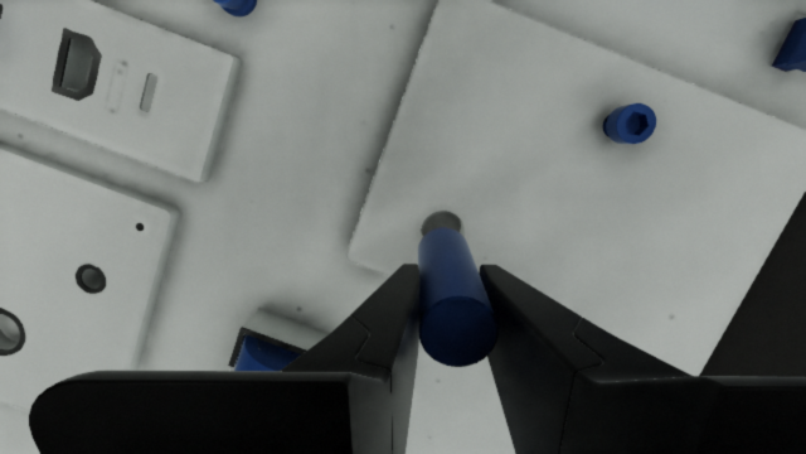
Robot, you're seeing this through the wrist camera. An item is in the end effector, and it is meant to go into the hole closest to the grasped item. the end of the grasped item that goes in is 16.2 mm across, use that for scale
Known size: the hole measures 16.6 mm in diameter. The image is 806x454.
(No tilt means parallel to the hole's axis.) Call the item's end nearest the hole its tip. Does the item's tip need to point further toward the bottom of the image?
Yes

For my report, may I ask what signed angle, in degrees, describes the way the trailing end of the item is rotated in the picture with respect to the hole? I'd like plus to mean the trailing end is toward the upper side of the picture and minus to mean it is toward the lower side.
-5°

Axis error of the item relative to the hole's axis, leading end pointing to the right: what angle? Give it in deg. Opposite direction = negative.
0

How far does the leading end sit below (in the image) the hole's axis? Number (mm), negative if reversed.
0.2

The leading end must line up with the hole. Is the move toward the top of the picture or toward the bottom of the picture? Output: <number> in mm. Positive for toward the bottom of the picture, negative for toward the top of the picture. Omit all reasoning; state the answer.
-0.2

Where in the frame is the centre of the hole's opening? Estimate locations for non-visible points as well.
[442, 232]

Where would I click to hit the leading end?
[443, 251]

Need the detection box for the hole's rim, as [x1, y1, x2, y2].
[420, 210, 464, 254]

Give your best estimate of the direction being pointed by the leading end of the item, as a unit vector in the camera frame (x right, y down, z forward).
[0.03, -0.27, 0.96]

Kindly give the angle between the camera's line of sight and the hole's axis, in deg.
12

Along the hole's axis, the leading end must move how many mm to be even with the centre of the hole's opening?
Unclear when looking along the axis: about 16 to 33 mm. A side view would help.

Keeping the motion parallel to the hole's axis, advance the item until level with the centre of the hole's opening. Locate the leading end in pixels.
[438, 233]

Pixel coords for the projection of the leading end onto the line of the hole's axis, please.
[448, 250]

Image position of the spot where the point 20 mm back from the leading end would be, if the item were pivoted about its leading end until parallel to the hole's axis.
[448, 269]
